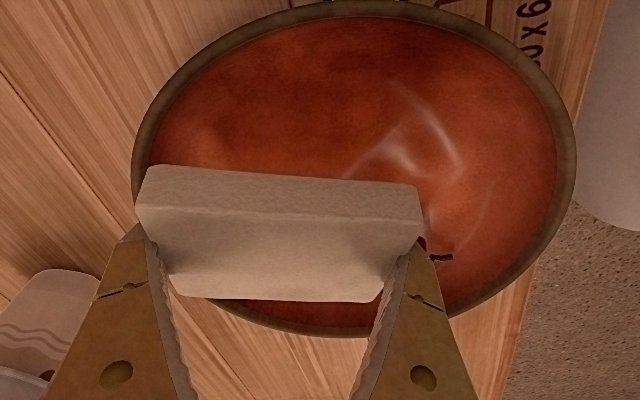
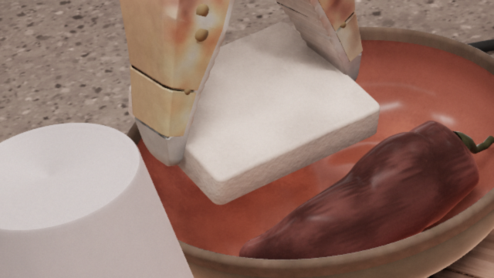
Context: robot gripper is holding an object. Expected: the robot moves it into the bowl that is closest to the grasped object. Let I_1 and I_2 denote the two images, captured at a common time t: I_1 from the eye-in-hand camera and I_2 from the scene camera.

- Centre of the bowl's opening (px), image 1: [347, 231]
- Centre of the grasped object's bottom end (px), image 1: [284, 228]
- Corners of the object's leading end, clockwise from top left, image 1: [147, 160], [421, 182], [368, 269], [186, 261]
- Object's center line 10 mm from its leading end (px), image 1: [283, 249]
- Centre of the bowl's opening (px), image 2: [321, 133]
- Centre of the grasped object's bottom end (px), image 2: [252, 123]
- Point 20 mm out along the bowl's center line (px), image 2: [315, 98]
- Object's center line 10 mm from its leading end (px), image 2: [253, 108]
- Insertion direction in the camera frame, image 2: [0.15, 0.83, 0.54]
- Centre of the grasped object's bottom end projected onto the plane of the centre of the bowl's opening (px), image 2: [257, 150]
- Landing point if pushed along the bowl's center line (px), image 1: [288, 205]
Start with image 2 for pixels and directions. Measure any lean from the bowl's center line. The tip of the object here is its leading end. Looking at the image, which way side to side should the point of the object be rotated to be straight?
Right
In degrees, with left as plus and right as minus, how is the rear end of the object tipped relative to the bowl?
-11°
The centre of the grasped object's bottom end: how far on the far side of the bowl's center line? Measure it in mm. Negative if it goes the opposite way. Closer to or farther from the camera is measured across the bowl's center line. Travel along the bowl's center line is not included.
-5.7
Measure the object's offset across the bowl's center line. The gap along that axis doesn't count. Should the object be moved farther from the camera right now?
Yes
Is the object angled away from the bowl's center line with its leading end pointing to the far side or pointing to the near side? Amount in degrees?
11° to the far side
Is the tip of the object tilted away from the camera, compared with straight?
Yes
